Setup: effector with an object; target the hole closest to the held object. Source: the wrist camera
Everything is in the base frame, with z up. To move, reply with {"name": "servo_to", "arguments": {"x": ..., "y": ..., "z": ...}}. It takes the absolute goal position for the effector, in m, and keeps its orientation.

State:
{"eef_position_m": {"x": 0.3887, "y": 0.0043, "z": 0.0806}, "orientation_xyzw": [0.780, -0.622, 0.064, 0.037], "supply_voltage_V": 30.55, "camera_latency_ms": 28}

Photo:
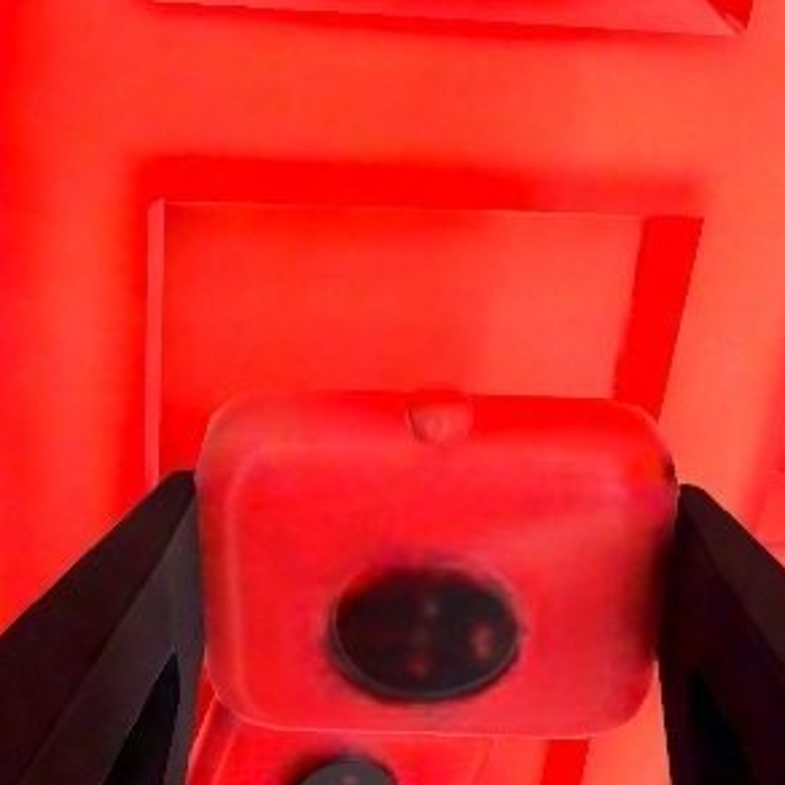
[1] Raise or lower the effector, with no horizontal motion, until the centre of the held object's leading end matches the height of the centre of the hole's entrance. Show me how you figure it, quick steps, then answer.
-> Now at {"x": 0.3887, "y": 0.0043, "z": 0.0806}
Move by {"x": 0.0000, "y": 0.0000, "z": -0.0292}
x: 0.3887 + 0.0000 = 0.3887
y: 0.0043 + 0.0000 = 0.0043
z: 0.0806 - 0.0292 = 0.0514
Answer: {"name": "servo_to", "arguments": {"x": 0.3887, "y": 0.0043, "z": 0.0514}}
